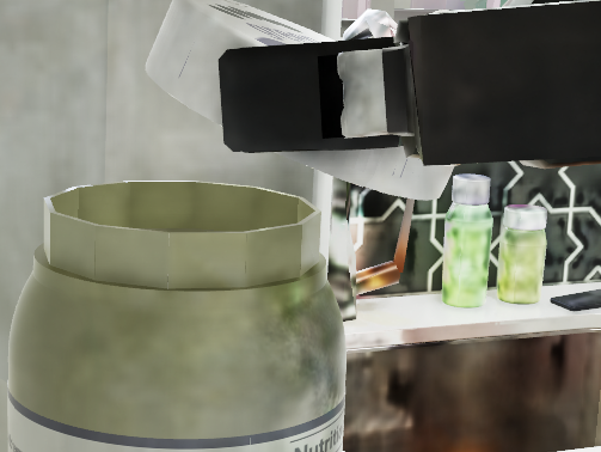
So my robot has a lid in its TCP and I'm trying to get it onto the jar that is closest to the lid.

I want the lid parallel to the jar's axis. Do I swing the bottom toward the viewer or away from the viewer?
toward
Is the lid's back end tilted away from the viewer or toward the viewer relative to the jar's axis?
toward
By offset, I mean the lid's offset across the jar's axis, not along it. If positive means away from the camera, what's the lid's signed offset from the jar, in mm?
-14.4 mm
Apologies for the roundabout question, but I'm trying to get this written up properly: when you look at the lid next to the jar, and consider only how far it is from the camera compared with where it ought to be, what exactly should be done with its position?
Move it farther from the camera
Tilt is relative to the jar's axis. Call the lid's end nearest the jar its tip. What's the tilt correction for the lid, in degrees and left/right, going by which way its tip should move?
21° right
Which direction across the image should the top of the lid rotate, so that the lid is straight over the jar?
Left
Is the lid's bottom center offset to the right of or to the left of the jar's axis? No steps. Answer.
right
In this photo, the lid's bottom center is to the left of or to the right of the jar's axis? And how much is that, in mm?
26.6 mm right
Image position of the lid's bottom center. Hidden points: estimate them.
[294, 129]
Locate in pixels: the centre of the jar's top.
[182, 203]
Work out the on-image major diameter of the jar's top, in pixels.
274
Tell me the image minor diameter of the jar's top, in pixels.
52
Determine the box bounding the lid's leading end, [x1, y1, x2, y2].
[144, 61, 440, 201]
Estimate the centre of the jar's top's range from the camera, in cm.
34.4 cm
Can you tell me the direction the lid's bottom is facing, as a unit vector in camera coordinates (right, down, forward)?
[-0.40, 0.88, 0.26]
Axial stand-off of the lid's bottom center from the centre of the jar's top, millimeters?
21.2 mm
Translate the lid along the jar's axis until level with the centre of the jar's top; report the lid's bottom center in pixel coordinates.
[291, 217]
